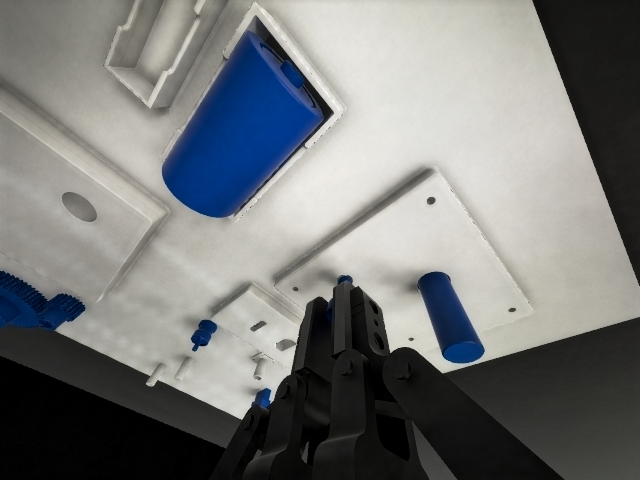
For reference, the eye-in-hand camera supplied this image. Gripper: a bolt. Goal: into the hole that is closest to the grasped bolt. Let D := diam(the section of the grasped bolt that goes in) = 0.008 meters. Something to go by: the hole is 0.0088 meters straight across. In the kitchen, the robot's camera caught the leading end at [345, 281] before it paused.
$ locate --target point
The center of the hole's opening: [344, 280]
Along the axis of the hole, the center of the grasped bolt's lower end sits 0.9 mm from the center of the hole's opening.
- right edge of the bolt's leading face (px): [352, 282]
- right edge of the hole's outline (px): [352, 280]
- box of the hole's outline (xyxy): [337, 274, 352, 286]
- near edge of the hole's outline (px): [345, 274]
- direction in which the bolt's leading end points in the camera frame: [0.20, -0.43, 0.88]
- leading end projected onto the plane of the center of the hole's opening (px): [345, 280]
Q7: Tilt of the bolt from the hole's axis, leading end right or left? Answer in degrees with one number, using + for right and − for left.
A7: 5
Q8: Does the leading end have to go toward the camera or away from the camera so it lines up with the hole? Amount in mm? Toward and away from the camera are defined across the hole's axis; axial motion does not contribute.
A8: toward, 0.1 mm
